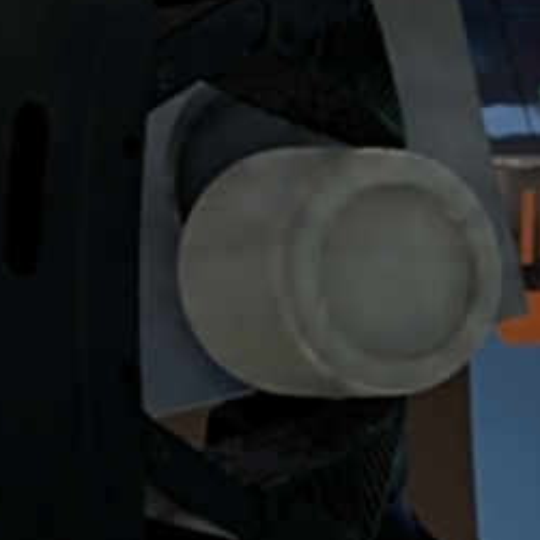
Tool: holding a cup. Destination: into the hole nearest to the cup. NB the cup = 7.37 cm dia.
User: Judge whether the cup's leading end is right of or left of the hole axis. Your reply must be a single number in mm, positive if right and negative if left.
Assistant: 5.6
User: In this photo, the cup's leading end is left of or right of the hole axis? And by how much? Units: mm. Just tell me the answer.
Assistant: right, 5.6 mm
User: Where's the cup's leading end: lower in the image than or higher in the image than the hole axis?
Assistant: lower
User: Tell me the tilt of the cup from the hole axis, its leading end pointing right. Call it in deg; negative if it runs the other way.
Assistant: -13
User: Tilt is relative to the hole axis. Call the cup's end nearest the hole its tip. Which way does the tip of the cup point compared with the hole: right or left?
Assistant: Left
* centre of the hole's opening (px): (282, 170)
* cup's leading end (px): (296, 271)
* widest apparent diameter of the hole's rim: 244 px
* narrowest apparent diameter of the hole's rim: 234 px
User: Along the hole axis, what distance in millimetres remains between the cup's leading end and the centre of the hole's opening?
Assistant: Can't tell exactly from nearly end-on: probably 0 to 13 mm. A look from the side would help.
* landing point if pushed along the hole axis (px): (295, 271)
